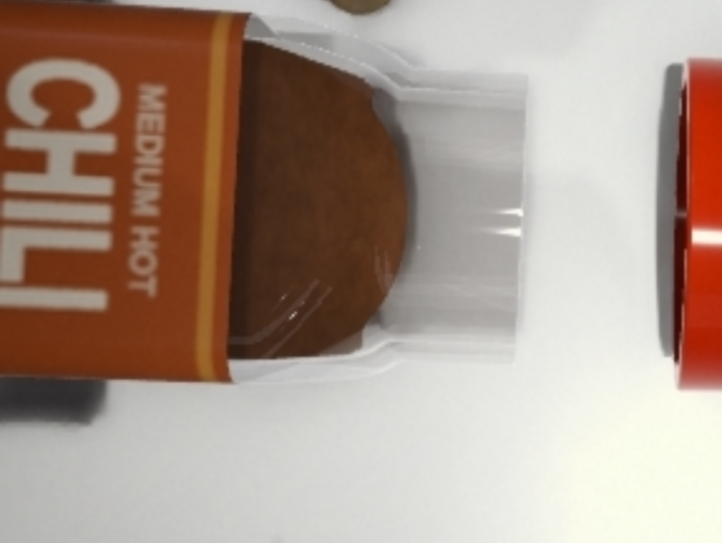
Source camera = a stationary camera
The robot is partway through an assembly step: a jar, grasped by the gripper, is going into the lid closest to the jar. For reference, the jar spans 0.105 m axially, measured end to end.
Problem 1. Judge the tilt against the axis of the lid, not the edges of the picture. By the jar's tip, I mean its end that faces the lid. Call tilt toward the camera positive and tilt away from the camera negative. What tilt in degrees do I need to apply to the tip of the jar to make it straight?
+6°
